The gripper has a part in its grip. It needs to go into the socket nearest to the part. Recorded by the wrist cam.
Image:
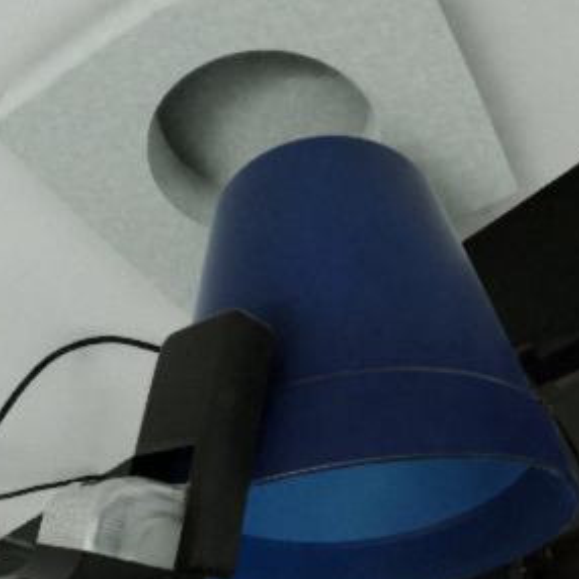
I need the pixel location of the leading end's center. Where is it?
[325, 223]
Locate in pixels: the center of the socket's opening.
[264, 154]
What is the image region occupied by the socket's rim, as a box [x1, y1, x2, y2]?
[147, 49, 380, 239]
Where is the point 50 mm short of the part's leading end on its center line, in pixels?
[347, 390]
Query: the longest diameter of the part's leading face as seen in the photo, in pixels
221 px
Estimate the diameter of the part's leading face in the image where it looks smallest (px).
163 px
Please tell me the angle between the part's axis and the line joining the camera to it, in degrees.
42.7°
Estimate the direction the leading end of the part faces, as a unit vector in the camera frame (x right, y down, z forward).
[-0.10, -0.73, 0.68]
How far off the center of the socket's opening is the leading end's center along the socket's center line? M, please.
0.0178 m
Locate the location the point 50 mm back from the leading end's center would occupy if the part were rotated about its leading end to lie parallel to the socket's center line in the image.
[346, 391]
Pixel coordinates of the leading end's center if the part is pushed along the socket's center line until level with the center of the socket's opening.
[319, 179]
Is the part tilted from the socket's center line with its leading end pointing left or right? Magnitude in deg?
left, 0.4°
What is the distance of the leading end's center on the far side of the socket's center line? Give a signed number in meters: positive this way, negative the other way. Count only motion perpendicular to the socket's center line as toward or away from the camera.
+0.0100
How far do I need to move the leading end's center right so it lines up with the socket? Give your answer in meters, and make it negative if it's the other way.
-0.0144
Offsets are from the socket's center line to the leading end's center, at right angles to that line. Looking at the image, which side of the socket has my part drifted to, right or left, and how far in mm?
Right, 14.4 mm
